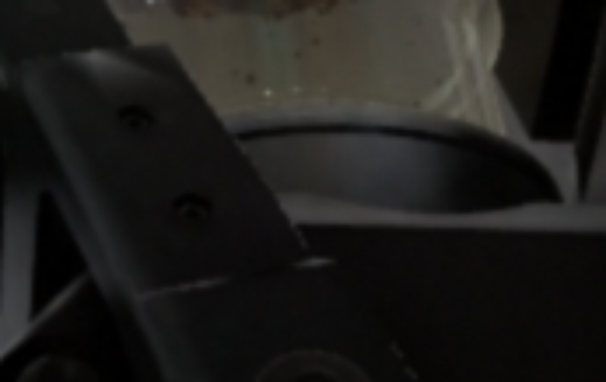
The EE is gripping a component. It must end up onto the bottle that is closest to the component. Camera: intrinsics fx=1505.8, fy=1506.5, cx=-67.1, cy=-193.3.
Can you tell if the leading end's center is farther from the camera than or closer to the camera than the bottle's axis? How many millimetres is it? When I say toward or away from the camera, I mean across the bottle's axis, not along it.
1.8 mm farther
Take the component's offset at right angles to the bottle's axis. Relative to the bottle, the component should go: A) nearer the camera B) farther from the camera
A
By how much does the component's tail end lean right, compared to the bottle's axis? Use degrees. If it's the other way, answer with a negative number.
0
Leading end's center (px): (302, 226)
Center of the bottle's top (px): (296, 200)
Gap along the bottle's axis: 1.7 mm
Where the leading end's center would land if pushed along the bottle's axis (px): (300, 209)
